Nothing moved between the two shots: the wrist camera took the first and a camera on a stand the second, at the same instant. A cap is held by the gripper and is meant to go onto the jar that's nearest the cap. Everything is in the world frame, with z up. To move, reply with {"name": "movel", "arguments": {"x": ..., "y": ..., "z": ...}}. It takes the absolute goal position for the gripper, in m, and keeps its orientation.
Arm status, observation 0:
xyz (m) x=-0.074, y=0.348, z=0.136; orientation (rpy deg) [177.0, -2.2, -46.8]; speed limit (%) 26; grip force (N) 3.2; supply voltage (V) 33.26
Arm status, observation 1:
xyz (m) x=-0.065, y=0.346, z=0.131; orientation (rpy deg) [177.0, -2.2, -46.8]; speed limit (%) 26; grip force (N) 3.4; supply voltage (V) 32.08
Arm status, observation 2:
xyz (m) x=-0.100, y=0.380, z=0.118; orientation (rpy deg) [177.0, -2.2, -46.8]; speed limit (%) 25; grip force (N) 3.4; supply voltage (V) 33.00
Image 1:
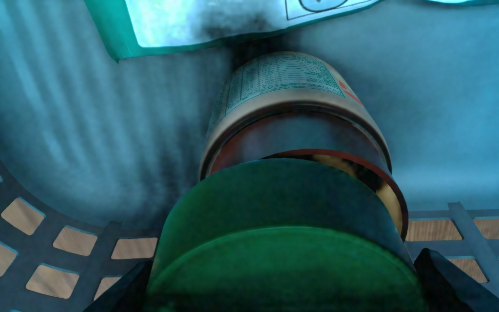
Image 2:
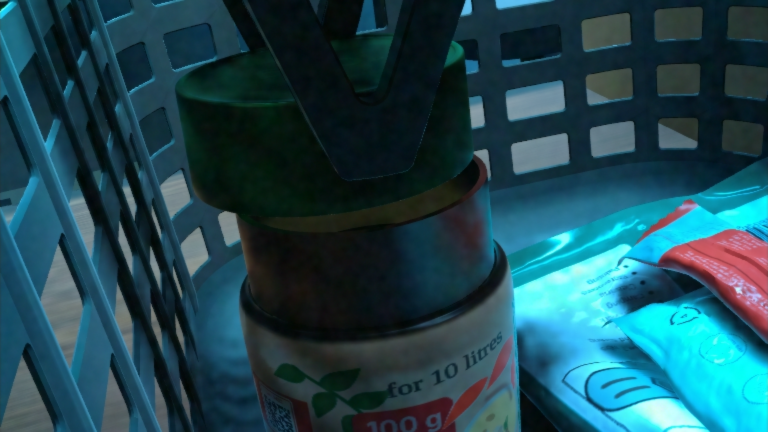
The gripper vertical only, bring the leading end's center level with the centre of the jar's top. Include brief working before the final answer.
Now at x=-0.100, y=0.380, z=0.118
Move by x=0.000, y=0.000, z=-0.003
x: -0.100 + 0.000 = -0.100
y: 0.380 + 0.000 = 0.380
z: 0.118 - 0.003 = 0.115
=> {"name": "movel", "arguments": {"x": -0.100, "y": 0.380, "z": 0.115}}
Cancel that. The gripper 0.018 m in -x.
{"name": "movel", "arguments": {"x": -0.118, "y": 0.380, "z": 0.118}}
